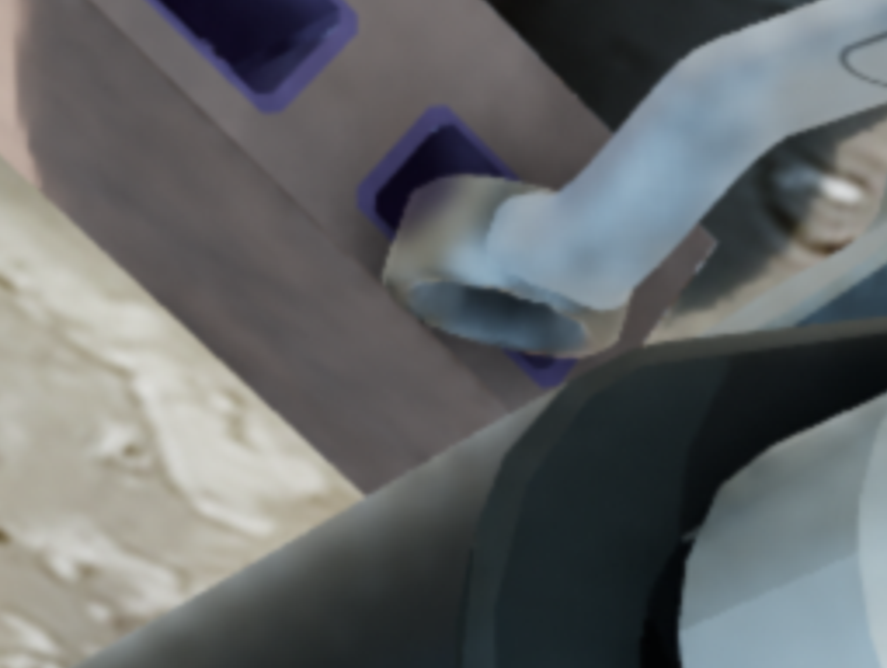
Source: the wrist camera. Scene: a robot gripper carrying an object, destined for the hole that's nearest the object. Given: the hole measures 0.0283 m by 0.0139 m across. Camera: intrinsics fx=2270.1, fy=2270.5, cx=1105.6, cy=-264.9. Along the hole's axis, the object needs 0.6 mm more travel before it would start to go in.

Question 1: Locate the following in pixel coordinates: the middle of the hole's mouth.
(493, 246)

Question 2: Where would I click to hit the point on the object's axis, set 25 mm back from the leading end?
(571, 249)

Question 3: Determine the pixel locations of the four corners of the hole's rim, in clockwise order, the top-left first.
(446, 115), (613, 284), (542, 377), (366, 204)

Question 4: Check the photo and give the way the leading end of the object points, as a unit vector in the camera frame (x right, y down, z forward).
[-0.66, 0.31, 0.68]

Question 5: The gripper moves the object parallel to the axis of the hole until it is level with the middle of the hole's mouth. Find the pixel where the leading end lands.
(455, 285)

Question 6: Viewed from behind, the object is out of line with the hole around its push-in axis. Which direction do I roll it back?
Clockwise

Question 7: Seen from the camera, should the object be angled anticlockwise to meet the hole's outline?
No

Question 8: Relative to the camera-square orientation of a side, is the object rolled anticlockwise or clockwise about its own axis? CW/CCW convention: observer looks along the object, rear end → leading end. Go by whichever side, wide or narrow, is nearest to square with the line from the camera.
Clockwise

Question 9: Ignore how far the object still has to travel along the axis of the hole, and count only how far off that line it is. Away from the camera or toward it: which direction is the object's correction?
Away from the camera.

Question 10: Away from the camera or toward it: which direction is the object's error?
Toward the camera.

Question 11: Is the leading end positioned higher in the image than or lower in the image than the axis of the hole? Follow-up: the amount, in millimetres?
2.8 mm lower
